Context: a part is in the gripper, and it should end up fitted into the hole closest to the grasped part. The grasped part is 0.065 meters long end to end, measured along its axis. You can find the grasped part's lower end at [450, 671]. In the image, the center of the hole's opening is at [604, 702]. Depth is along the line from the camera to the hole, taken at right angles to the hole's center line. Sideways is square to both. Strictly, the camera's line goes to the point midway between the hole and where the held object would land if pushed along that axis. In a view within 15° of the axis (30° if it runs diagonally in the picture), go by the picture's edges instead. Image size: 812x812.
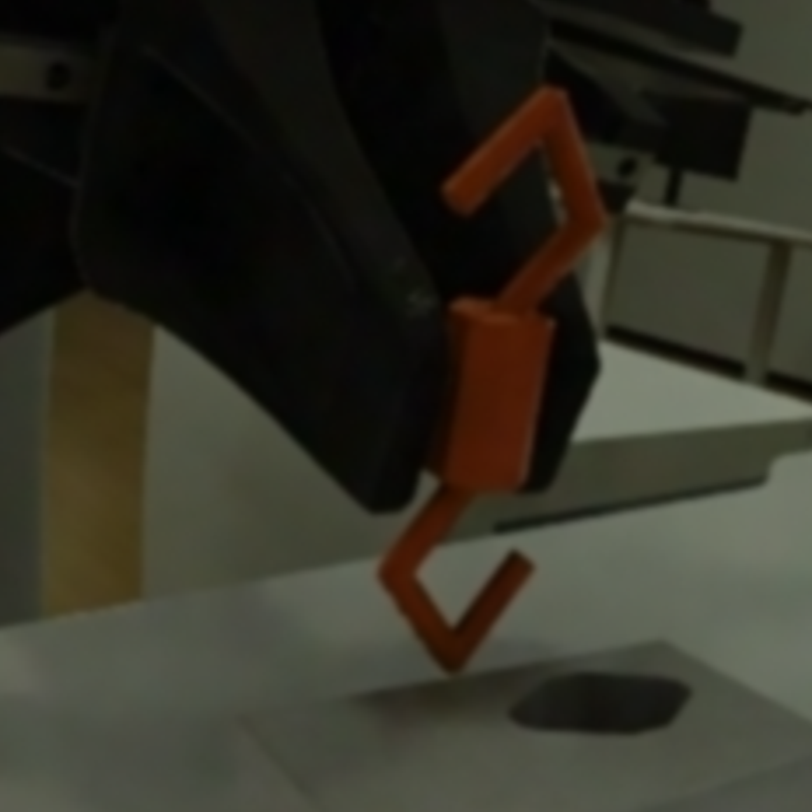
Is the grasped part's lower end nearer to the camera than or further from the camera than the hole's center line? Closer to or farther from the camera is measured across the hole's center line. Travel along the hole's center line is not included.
nearer

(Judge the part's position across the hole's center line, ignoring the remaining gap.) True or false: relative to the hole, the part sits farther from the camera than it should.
False

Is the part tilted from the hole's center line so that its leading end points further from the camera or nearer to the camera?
further

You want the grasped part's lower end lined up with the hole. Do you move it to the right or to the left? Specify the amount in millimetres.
right, 18.6 mm

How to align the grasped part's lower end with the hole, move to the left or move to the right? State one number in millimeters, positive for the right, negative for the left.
18.6

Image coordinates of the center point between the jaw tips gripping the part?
[483, 427]

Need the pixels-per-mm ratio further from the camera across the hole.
3.6

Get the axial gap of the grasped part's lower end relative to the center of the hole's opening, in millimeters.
2.4 mm

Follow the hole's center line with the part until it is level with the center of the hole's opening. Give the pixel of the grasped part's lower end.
[448, 690]

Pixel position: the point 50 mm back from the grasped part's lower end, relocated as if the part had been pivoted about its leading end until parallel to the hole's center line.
[505, 227]
